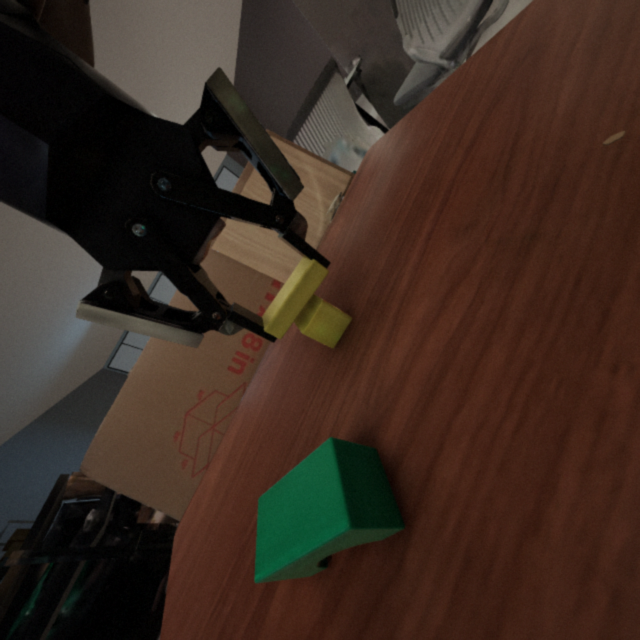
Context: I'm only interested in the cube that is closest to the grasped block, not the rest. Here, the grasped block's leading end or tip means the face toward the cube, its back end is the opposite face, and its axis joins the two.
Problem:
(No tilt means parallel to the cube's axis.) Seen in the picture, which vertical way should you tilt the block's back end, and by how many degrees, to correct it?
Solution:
Down, 4°

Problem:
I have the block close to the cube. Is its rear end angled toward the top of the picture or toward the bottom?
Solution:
Top

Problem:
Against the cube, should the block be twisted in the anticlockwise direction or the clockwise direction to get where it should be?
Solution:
anticlockwise

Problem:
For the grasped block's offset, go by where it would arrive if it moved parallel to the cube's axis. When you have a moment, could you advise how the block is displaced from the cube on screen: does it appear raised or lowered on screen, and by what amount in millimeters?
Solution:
Raised, 4.7 mm

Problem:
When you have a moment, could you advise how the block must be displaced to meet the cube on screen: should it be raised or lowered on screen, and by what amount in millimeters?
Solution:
Lowered, 4.7 mm
